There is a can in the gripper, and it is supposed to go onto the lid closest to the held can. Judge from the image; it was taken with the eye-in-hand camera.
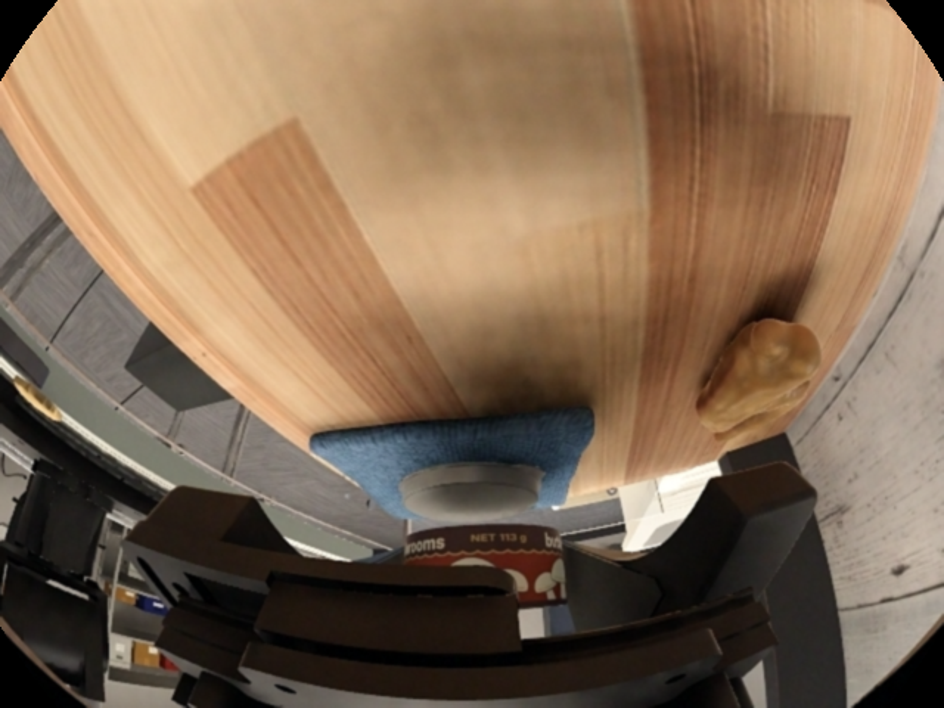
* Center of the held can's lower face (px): [483, 541]
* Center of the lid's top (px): [470, 506]
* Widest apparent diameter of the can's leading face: 155 px
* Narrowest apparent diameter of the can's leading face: 29 px
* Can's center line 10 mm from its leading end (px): [483, 564]
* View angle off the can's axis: 79 degrees
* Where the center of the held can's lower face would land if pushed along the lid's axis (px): [481, 501]
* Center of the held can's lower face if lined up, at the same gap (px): [472, 545]

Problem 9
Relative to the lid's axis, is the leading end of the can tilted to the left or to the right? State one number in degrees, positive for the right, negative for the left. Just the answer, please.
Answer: 1

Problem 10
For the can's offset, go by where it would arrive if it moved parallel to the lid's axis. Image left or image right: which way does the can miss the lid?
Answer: Image right

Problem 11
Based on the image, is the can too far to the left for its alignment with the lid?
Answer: No

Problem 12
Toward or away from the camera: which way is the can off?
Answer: Toward the camera
